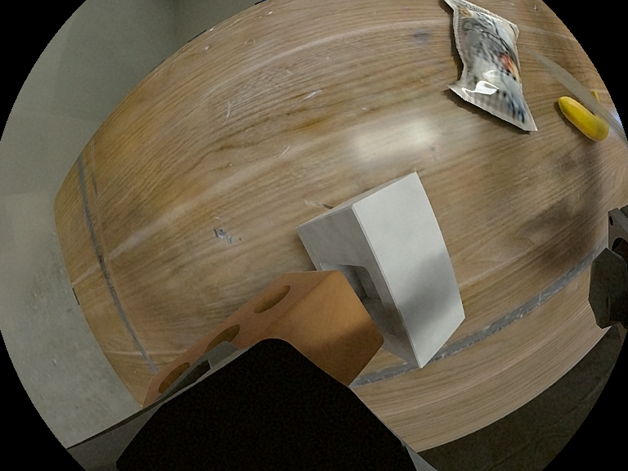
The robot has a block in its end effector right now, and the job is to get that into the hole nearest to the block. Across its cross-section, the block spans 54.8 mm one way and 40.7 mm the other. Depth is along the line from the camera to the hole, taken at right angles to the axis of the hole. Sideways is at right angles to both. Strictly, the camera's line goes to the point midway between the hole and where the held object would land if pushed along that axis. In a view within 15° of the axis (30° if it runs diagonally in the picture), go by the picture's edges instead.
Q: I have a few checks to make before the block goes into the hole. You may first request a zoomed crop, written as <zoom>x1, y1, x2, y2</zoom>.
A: <zoom>260, 170, 490, 400</zoom>
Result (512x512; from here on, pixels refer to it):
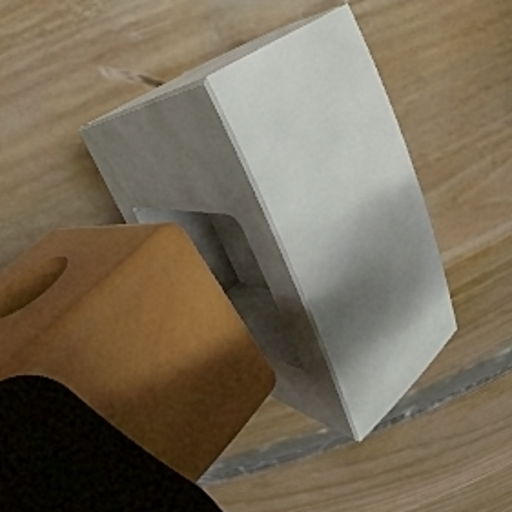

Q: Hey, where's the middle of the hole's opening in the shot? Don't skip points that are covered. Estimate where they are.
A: (207, 280)

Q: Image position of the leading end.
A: (156, 293)

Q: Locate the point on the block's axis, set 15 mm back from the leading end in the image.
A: (109, 339)

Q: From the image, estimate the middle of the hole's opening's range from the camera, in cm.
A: 13.1 cm

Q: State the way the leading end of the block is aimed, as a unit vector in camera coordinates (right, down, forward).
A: [0.68, -0.53, 0.50]

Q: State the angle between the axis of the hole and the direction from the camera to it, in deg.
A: 70

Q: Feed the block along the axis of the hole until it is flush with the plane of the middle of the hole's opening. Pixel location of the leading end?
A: (214, 253)

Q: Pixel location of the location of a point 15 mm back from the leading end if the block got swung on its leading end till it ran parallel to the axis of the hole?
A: (100, 330)

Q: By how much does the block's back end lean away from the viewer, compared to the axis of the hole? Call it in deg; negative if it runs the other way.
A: -7

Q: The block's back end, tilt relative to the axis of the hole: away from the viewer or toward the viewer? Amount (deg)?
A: 7° toward

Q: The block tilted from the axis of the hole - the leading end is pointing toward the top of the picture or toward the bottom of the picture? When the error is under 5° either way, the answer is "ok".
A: up

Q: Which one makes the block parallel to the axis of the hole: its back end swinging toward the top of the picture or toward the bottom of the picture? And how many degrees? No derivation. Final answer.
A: 11° up

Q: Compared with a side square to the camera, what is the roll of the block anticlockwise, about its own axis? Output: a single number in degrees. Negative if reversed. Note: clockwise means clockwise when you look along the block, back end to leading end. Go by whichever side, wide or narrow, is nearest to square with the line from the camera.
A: -27

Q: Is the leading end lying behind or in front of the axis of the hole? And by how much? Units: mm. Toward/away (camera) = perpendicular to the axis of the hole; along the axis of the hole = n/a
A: 14 mm in front

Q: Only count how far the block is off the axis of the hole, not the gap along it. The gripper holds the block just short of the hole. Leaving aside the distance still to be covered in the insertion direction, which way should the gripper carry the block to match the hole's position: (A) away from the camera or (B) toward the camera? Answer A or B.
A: A

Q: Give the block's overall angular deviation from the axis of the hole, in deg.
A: 13
